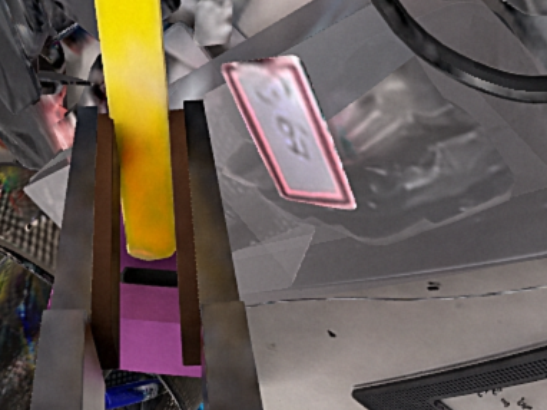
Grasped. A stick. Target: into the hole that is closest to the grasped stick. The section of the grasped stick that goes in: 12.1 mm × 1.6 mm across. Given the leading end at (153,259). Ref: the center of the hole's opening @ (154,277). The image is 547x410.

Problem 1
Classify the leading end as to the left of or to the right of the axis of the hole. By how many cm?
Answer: 0.04 cm right
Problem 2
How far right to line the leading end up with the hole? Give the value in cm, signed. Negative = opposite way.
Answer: -0.04
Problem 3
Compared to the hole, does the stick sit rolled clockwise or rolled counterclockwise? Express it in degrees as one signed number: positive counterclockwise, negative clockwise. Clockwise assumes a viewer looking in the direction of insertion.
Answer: 8
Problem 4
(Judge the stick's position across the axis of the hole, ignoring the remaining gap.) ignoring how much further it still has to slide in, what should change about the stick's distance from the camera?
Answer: make it closer
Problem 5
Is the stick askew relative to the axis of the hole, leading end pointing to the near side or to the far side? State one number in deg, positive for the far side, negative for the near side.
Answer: -1
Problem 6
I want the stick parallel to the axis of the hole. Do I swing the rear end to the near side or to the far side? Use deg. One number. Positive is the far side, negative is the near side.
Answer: -1
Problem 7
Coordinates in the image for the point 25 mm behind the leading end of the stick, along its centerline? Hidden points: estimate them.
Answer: (146,193)
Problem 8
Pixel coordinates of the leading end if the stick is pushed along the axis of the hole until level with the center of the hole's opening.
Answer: (155,269)
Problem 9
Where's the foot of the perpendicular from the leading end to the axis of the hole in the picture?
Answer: (153,267)
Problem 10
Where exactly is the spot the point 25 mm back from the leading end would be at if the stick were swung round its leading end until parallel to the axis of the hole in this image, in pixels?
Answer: (144,194)
